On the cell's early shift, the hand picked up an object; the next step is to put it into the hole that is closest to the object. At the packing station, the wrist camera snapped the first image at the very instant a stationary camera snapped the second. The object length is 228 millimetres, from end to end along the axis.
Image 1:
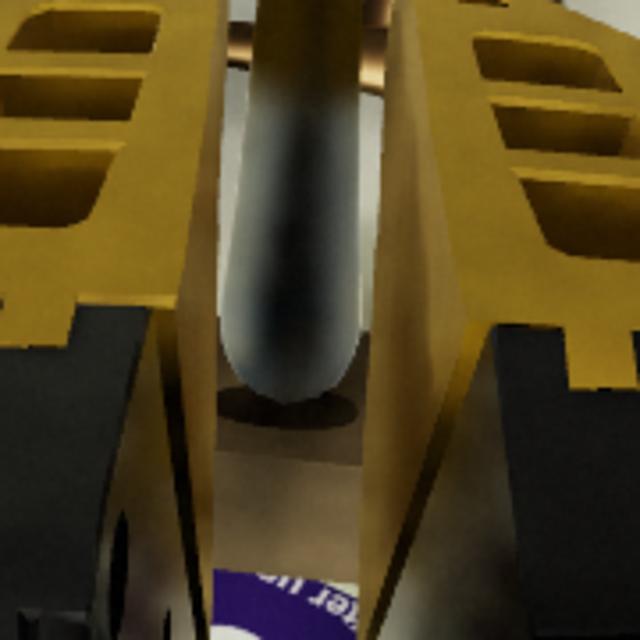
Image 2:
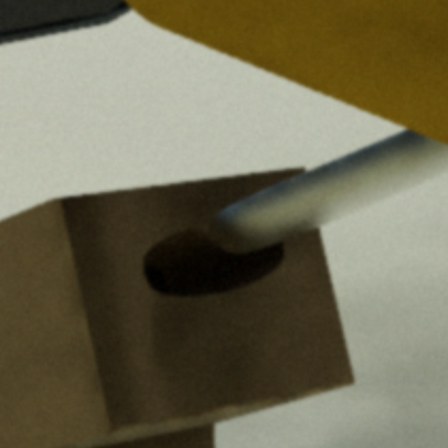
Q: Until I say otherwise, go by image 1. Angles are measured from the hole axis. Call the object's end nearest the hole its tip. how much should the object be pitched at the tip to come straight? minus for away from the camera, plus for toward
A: +2°
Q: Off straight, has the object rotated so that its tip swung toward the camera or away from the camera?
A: Away from the camera
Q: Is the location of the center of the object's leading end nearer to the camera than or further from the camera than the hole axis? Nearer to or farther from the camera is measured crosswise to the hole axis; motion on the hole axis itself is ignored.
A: Nearer
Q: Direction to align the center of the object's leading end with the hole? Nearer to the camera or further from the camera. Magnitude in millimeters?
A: Further, 1.8 mm
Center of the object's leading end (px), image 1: (286, 391)
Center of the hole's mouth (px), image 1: (284, 407)
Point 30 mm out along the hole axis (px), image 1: (296, 234)
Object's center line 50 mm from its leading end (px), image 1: (311, 66)
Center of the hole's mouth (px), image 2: (215, 258)
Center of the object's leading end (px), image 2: (237, 232)
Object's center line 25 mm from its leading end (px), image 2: (381, 169)
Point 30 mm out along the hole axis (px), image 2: (389, 196)
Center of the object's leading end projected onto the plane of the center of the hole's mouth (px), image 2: (210, 242)
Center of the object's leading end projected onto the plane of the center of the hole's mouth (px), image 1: (284, 417)
